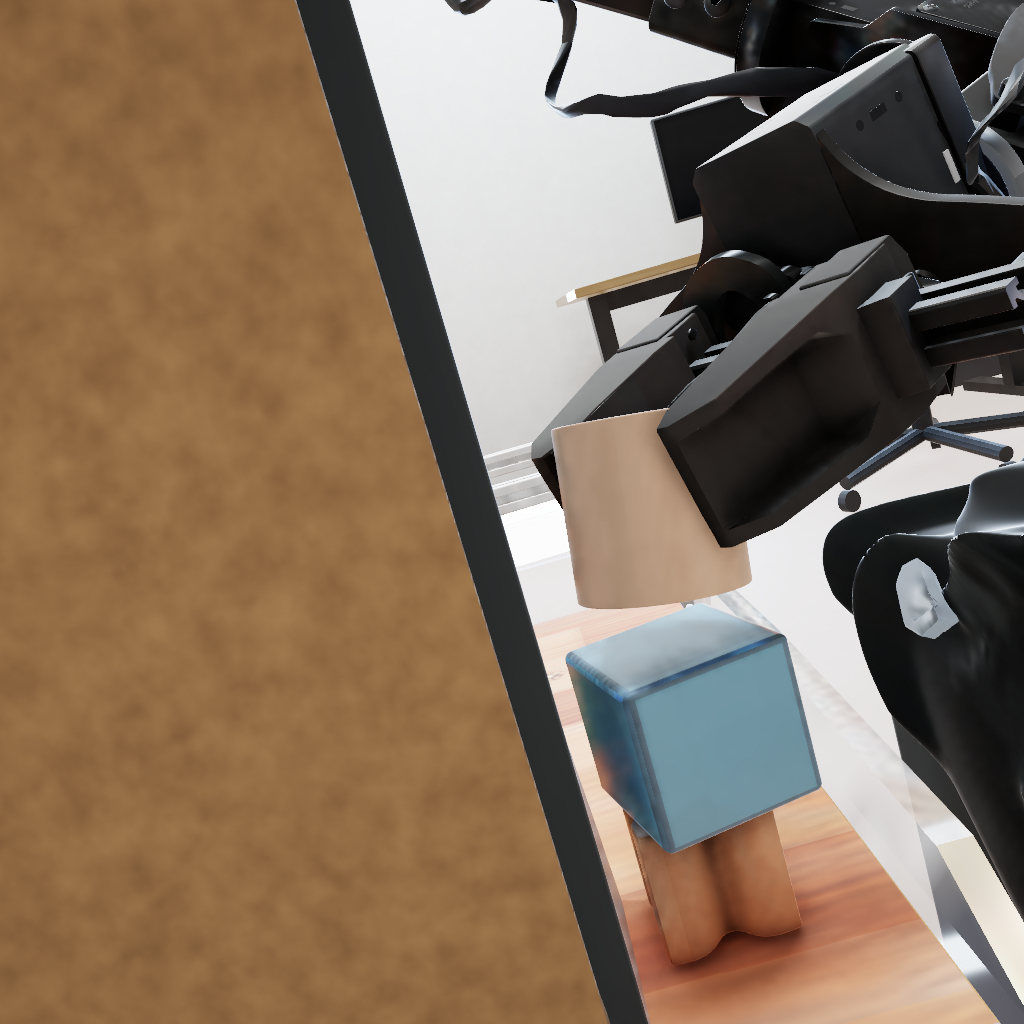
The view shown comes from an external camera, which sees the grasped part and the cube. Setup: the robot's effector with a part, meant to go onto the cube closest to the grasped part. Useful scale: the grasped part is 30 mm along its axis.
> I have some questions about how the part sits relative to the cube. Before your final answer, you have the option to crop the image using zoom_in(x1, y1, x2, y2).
zoom_in(480, 250, 990, 760)
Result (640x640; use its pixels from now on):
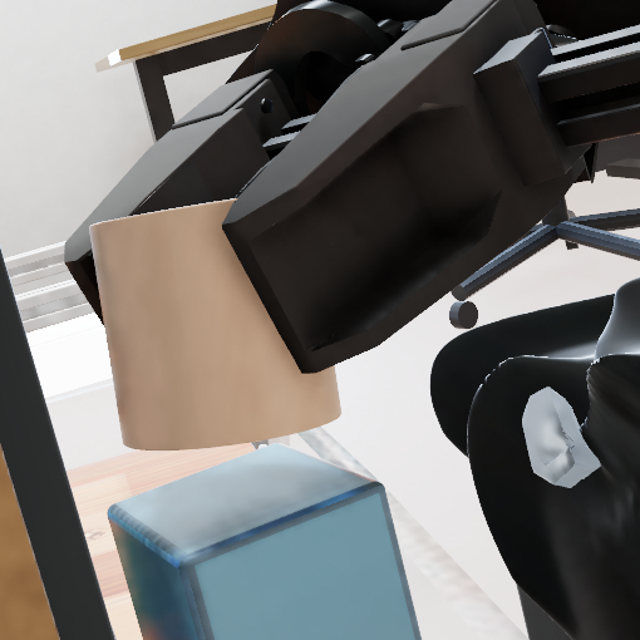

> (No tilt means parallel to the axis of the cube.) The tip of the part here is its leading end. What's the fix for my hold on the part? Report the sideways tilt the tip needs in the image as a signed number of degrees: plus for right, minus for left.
6°

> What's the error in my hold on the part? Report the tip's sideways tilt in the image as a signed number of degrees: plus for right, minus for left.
-6°

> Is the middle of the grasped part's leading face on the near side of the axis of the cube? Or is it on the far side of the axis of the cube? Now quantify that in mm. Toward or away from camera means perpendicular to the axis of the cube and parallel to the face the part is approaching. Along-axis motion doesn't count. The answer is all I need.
3.8 mm to the near side

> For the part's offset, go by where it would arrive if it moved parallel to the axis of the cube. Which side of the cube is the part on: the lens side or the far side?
the lens side

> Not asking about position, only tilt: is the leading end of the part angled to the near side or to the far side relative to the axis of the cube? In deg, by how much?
8° to the near side

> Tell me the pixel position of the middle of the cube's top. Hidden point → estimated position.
(235, 493)

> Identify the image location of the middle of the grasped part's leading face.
(230, 428)

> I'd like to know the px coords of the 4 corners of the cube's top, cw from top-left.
(101, 505), (280, 438), (387, 479), (180, 561)

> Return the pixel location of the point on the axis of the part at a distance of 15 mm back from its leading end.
(214, 317)

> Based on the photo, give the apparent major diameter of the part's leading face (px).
220

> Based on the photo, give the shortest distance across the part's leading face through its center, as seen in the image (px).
32

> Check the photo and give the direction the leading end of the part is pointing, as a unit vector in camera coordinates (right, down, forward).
[0.16, 0.99, 0.05]

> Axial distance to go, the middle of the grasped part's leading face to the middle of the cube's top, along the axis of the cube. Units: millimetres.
10.3 mm

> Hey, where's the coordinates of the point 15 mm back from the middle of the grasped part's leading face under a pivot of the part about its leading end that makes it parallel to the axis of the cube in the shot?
(202, 322)

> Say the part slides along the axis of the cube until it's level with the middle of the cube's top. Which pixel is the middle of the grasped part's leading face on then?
(249, 499)
